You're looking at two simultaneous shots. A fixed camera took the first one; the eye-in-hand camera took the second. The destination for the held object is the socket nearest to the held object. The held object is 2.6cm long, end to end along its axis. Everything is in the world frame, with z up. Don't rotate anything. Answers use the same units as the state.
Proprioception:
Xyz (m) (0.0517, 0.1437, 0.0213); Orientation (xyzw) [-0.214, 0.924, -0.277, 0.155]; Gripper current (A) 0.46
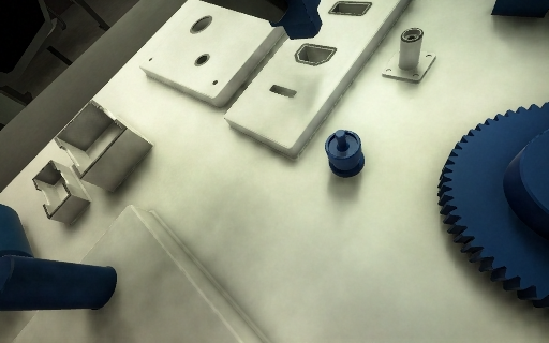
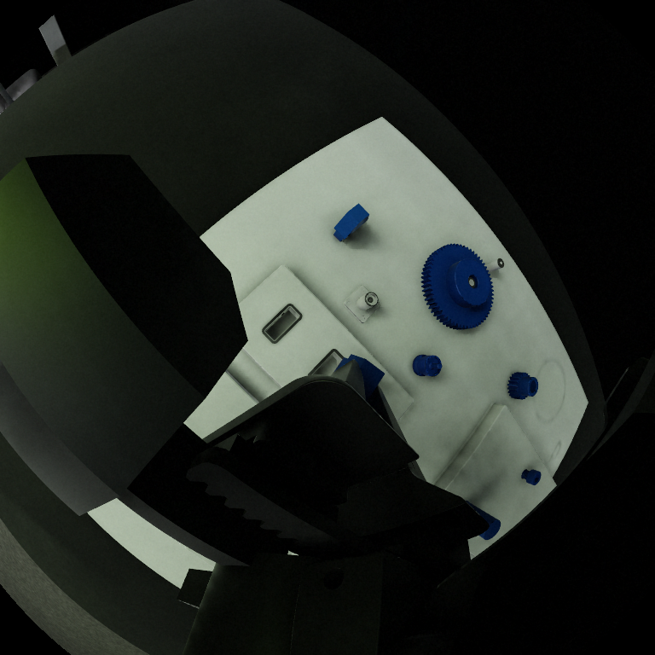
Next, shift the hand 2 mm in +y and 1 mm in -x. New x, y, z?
(0.0507, 0.1457, 0.0213)
